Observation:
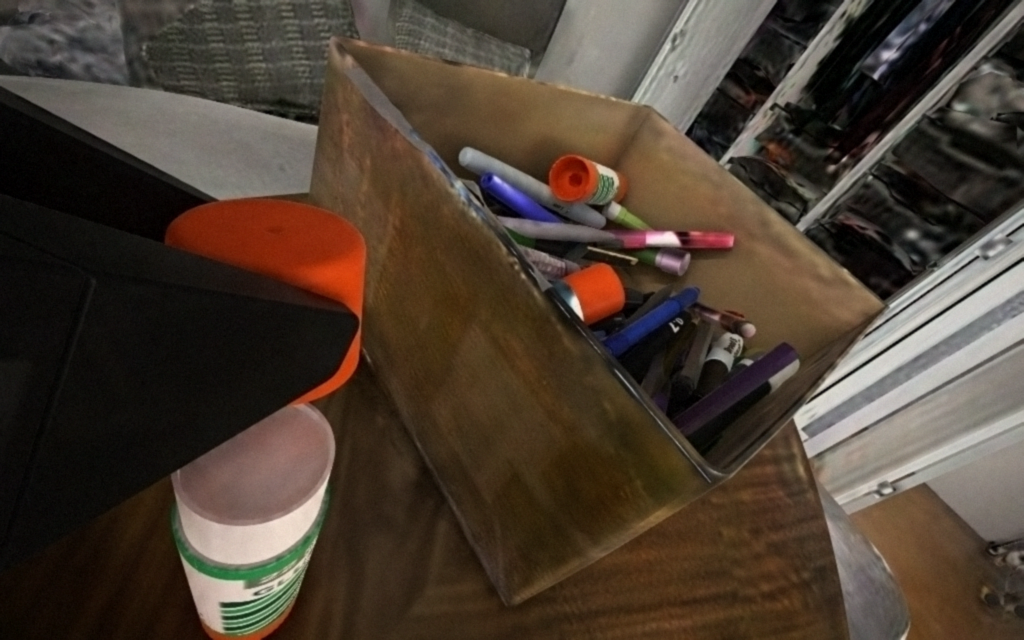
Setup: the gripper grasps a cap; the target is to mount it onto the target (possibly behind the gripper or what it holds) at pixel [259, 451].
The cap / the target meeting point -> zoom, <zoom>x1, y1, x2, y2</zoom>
<zoom>0, 170, 470, 640</zoom>
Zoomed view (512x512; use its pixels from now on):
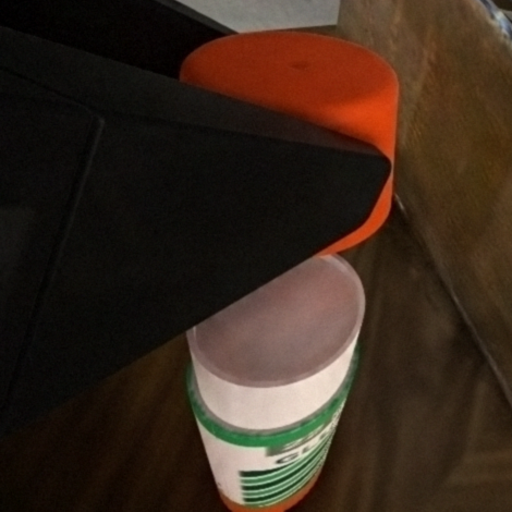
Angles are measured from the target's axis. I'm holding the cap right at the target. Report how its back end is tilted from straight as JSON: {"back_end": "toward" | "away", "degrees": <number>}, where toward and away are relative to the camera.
{"back_end": "away", "degrees": 15}
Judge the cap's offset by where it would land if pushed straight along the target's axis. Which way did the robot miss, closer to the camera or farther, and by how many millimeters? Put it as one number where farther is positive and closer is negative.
+14.1 mm
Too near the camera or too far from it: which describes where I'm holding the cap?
Too far from it.
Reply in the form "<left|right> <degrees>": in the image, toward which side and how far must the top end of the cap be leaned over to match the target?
right 5
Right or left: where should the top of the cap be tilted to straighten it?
right
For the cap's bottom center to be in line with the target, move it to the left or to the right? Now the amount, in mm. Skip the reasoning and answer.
left, 1.8 mm
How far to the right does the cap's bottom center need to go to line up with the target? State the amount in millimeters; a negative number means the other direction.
-1.8
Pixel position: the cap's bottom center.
(304, 201)
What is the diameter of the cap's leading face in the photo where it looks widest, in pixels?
188 px
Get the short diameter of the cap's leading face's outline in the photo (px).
105 px
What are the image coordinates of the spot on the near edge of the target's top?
(275, 387)
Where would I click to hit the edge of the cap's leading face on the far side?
(309, 155)
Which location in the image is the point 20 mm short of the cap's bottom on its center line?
(299, 86)
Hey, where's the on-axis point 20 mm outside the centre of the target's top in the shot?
(287, 232)
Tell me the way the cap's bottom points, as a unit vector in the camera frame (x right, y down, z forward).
[-0.24, 0.82, 0.52]
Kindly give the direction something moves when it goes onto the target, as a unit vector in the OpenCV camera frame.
[-0.40, 0.65, 0.65]
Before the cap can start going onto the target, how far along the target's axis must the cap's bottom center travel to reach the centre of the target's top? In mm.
7.3 mm
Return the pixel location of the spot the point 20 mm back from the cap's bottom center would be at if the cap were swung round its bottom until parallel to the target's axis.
(312, 110)
